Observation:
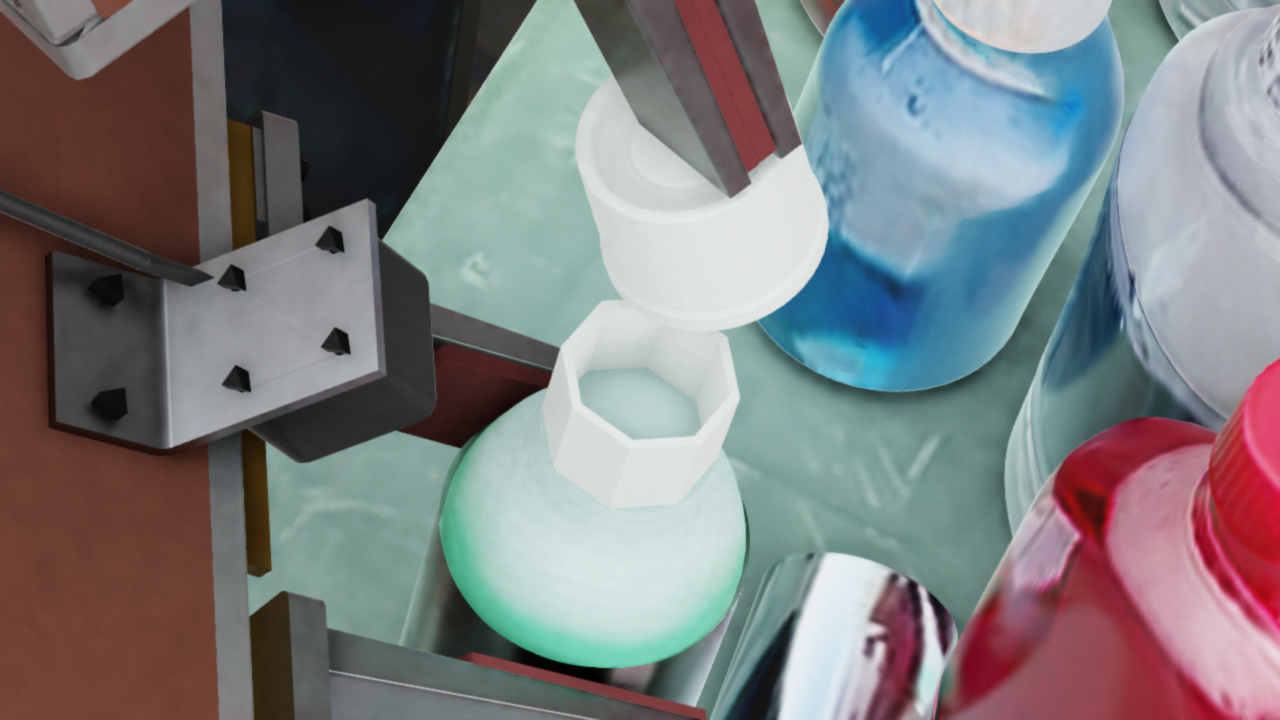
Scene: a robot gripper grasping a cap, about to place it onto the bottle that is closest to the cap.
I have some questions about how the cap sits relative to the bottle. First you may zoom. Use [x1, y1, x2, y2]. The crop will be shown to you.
[540, 40, 1110, 610]
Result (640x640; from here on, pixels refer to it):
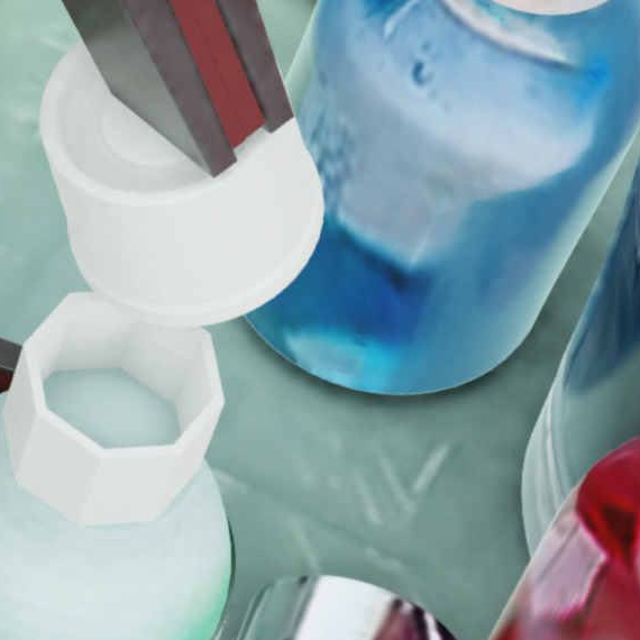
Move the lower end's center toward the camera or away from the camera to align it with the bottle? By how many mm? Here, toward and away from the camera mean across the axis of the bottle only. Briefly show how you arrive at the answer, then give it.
Lower end at [199, 225], bottle at [123, 373]
Gap along the axis ≈ 22.5 mm
Pushed straight on, it lands at [165, 321]
Its miss has a component of 62.3 px away from the camera
Scale that way ≈ 6.73 px/mm
Offset = 62.3 / 6.73 = 9.3 mm
Answer: toward, 9.3 mm
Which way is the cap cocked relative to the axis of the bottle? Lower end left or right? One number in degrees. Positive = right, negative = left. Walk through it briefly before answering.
Lower end at [199, 225]
10 mm back along its center line: [184, 178]
If it were straight, that would be at [215, 181]
The difference has a component of 29.7 px left
At about 8.34 px/mm, that's 29.7 / 8.34 = 3.6 mm
Its upper end leans asin(3.6 / 10) = 21° that way, so its lower end points right
Answer: 21
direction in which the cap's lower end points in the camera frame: [0.19, 0.54, 0.82]
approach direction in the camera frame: [-0.17, 0.51, 0.84]
